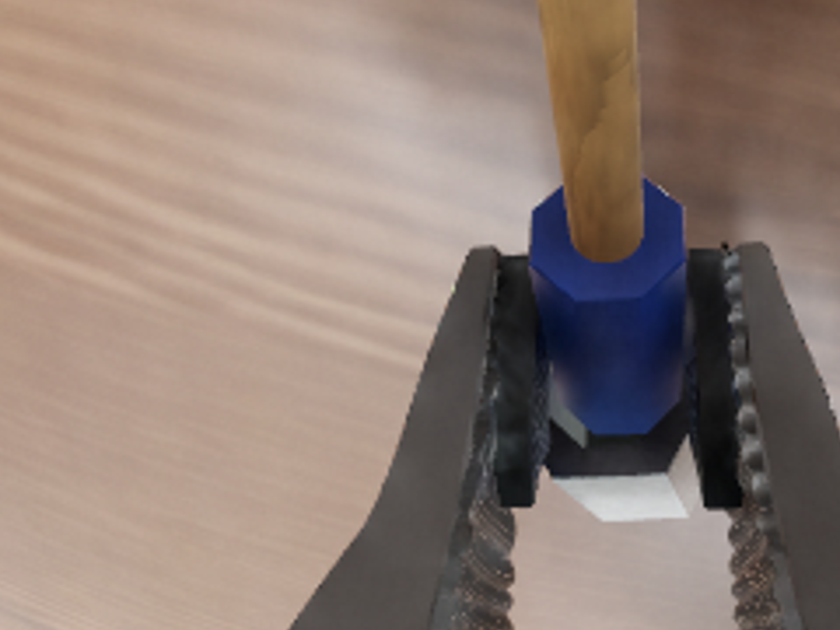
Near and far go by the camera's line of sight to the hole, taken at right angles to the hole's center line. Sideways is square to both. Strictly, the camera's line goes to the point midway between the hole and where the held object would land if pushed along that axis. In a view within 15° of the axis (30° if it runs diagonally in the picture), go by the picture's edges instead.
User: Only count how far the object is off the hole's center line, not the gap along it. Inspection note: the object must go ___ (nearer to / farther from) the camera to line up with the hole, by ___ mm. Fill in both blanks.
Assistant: Farther from, 1.1 mm

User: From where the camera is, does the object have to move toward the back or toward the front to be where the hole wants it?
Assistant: back

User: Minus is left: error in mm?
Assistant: 1.6 mm

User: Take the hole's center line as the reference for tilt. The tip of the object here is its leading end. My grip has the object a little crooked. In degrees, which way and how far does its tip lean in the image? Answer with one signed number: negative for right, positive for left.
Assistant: 9°

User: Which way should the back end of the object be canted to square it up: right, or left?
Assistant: It should be canted left.

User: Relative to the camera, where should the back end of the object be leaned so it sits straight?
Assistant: Toward the camera

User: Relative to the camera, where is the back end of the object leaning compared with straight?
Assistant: Away from the camera
